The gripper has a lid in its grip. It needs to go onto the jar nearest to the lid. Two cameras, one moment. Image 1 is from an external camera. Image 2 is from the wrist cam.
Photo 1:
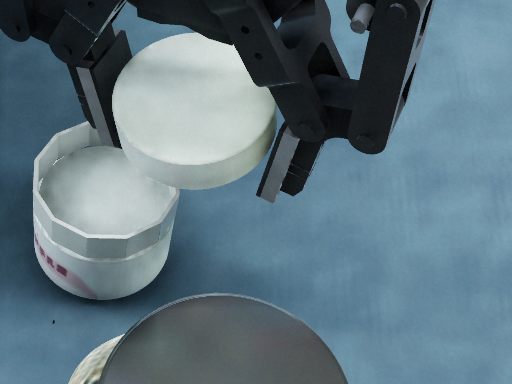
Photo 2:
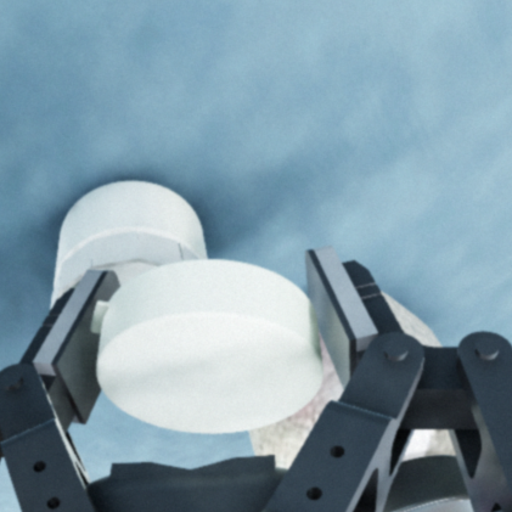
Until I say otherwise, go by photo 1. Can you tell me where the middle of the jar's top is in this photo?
x=107, y=177
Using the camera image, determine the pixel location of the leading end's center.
x=197, y=123
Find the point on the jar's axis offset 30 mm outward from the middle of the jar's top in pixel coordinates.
x=111, y=123
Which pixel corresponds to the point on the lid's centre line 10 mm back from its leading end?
x=195, y=105
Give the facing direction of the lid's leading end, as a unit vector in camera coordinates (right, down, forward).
[0.02, 0.53, 0.85]
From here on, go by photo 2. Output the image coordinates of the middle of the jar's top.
x=134, y=326
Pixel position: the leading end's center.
x=210, y=329
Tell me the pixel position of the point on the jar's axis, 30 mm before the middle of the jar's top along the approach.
x=138, y=403
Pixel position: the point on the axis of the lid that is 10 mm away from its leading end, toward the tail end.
x=209, y=363
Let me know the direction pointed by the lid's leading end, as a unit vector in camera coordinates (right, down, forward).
[-0.03, -0.72, 0.69]
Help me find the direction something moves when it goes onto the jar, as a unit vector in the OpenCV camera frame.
[-0.17, -0.60, 0.78]
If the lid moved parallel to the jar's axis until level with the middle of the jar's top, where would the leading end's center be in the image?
x=199, y=265
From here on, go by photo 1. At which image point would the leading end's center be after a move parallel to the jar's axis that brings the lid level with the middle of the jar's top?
x=189, y=168
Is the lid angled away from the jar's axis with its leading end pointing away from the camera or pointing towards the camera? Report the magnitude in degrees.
4 degrees away
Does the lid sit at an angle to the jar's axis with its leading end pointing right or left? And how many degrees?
11 degrees right
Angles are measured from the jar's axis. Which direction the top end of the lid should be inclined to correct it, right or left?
It should be inclined to the right.
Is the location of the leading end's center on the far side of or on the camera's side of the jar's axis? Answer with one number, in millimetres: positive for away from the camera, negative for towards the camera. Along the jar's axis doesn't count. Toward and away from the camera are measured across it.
8.7
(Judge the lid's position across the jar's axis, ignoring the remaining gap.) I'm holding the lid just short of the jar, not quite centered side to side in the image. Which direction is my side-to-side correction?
Leftward.
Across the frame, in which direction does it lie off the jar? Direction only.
right
